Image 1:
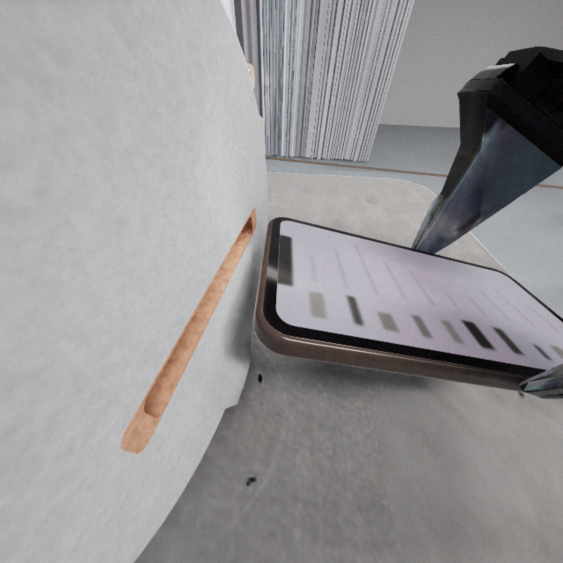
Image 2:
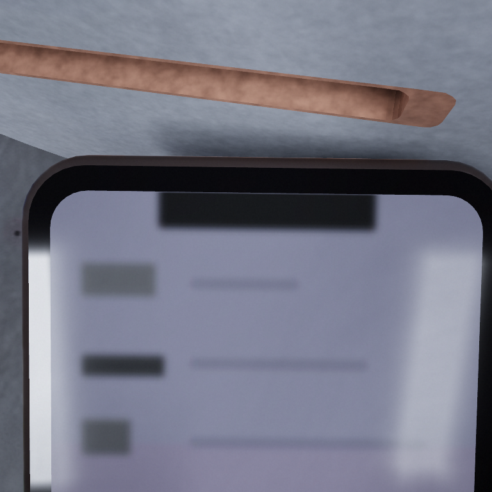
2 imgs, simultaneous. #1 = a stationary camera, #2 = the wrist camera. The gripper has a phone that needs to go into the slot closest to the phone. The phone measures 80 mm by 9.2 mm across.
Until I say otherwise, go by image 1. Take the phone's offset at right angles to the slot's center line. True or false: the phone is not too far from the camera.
False
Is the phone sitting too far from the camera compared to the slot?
Yes
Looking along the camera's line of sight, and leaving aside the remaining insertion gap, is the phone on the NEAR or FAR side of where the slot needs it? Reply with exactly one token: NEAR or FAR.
FAR
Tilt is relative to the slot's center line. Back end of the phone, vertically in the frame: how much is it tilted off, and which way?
2°, down
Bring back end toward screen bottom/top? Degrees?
Toward screen top, 2°
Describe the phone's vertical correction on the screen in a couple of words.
Move it down
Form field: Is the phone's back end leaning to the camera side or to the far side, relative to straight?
The back end leans 15° to the far side.
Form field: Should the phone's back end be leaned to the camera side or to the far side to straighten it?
The back end should be leaned 15° to the camera side.
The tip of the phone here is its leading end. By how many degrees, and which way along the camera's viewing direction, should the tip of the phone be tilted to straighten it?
15° away from the camera
